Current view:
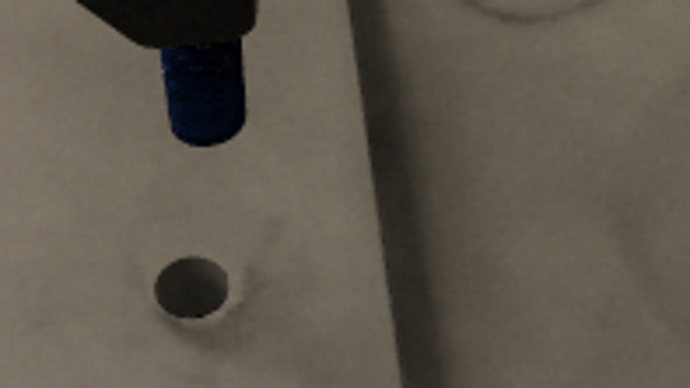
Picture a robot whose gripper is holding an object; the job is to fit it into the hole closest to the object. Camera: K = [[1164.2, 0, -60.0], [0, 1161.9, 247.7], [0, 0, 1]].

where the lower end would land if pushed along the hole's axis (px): [226, 253]
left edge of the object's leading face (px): [169, 126]
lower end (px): [208, 120]

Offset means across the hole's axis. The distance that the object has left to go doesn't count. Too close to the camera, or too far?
Too far.

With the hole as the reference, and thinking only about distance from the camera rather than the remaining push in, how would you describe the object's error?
Further from the camera than the target
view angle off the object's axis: 44 deg
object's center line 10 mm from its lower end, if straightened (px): [199, 56]
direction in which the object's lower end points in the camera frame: [0.25, 0.62, 0.75]
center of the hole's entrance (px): [191, 286]
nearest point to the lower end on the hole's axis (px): [168, 157]

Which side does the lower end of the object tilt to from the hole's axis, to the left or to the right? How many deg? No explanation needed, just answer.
1 deg left
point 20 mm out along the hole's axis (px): [173, 189]
